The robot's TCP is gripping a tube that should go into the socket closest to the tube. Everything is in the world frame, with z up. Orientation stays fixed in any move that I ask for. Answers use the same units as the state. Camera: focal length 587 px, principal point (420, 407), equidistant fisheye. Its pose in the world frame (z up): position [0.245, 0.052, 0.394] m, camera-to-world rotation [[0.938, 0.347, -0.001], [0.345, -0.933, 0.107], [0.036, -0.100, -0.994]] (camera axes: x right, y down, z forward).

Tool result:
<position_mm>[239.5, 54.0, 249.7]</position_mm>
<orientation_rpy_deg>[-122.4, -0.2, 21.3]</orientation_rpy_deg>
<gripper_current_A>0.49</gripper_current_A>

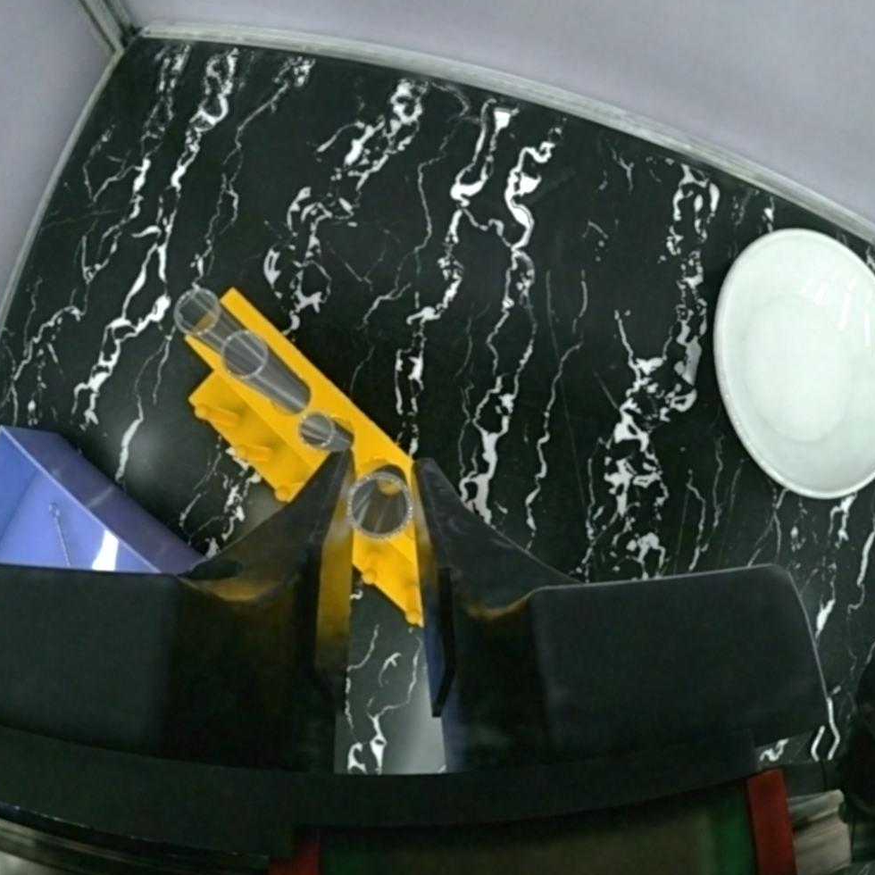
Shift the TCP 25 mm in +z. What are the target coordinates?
[239.5, 54.0, 274.7]
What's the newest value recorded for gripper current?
0.49 A
